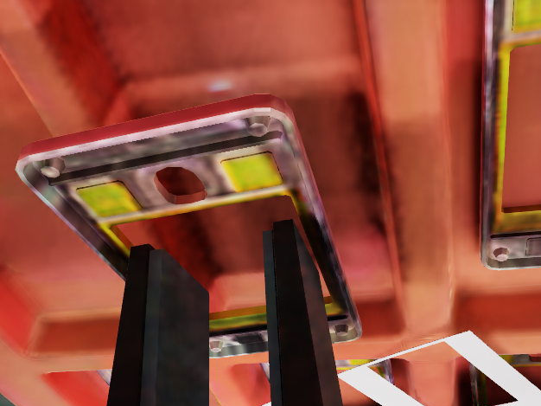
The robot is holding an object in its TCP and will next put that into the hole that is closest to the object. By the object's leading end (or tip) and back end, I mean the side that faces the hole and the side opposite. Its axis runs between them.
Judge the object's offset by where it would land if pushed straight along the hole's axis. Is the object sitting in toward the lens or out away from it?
out

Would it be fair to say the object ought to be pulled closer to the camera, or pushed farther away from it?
pulled

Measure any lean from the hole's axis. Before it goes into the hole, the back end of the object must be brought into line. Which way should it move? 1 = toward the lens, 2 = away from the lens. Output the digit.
1

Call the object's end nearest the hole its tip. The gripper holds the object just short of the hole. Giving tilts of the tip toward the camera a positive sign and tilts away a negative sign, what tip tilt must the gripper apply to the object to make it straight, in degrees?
-8°

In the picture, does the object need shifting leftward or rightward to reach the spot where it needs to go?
It needs shifting rightward.

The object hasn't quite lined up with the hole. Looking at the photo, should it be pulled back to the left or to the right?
It should be pulled back to the right.

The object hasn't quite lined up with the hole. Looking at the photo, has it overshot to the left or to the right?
It has overshot to the left.

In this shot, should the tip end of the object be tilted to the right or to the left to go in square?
It should be tilted to the right.

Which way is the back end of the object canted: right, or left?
It's canted right.
